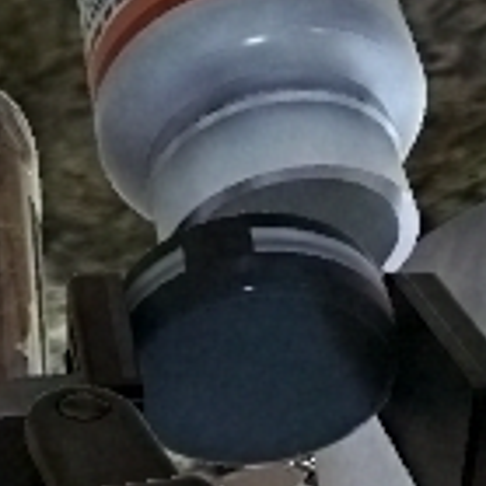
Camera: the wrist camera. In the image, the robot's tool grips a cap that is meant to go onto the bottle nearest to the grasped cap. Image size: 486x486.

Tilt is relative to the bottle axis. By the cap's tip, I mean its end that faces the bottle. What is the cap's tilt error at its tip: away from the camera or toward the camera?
The tip is off by 10° away from the camera.
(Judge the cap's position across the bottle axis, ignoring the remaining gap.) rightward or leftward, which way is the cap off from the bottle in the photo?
leftward
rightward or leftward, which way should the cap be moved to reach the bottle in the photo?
rightward
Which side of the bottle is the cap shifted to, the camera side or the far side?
The far side, 4 mm.
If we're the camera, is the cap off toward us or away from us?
away from us
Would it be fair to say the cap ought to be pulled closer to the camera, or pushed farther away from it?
pulled
